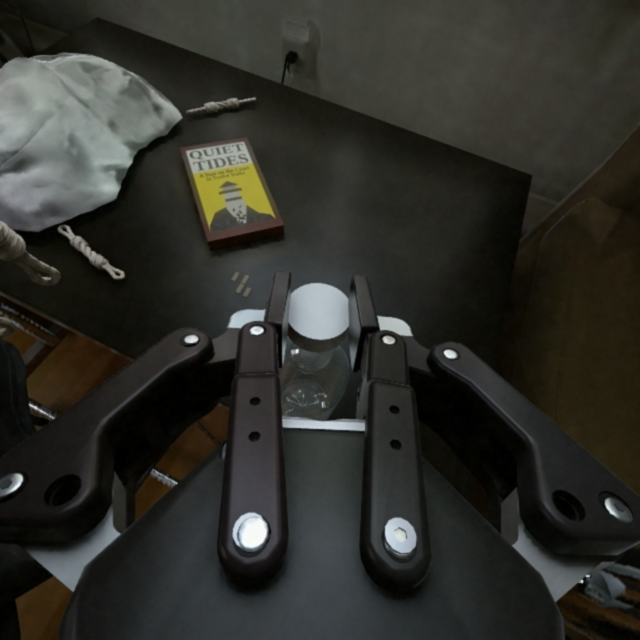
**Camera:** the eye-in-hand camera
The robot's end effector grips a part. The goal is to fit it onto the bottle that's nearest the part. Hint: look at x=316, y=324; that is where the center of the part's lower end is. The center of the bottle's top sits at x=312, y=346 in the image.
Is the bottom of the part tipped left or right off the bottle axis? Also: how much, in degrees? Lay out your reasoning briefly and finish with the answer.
Bottom at x=316, y=324
10 mm back along its center line: x=318, y=312
If it were straight, that would be at x=318, y=314
The difference has a component of 0.0 px right
At about 2.27 px/mm, that's 0.0 / 2.27 = 0.0 mm
Its tail end leans asin(0.0 / 10) = 0° that way
So: 0°

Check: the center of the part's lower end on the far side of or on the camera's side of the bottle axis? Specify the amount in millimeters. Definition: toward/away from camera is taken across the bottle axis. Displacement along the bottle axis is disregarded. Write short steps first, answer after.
Bottom at x=316, y=324, bottle at x=312, y=346
Gap along the axis ≈ 41.0 mm
Pushed straight on, it lands at x=311, y=353
Its miss has a component of 7.5 px towards the camera
Scale that way ≈ 1.61 px/mm
Offset = 7.5 / 1.61 = 4.7 mm
So: 4.7 mm to the camera's side
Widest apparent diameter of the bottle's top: 43 px
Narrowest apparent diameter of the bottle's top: 40 px
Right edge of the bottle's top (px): x=334, y=349
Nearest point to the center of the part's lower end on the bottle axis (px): x=317, y=315
